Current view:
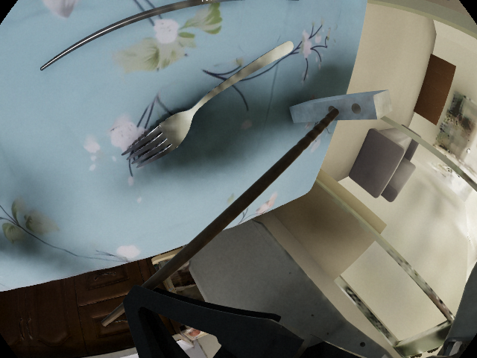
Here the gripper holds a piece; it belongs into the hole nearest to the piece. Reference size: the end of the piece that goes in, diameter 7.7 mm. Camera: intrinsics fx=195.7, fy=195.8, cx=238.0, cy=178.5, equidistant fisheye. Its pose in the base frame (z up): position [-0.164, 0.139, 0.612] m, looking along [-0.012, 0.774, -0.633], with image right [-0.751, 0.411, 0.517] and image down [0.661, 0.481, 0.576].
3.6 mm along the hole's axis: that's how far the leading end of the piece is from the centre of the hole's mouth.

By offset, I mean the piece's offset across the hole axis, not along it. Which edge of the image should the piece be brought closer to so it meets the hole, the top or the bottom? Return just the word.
top

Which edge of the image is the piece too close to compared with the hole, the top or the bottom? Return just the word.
bottom

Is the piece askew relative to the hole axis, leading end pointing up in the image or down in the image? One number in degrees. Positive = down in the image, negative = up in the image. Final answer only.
-13

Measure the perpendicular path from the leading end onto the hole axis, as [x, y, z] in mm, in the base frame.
[1.0, 2.6, -6.3]

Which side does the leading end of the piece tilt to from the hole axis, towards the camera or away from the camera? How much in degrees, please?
Away, 5 degrees

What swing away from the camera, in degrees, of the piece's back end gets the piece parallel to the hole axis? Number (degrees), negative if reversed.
+5

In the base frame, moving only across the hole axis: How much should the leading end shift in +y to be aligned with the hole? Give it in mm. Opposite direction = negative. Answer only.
+2.6

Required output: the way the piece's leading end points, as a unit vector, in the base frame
[-0.95, 0.26, -0.20]

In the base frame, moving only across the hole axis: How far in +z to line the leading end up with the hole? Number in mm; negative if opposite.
-6.3

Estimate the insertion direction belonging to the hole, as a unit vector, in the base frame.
[-0.93, 0.37, 0.00]

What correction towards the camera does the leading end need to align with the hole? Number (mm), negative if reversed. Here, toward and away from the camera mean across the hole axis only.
-6.6

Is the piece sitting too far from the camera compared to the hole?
No

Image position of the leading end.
[335, 111]

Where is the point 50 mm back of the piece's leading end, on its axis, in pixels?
[308, 138]

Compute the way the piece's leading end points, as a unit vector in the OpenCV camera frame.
[0.71, -0.62, 0.34]

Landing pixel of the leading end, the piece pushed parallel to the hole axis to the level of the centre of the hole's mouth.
[337, 110]
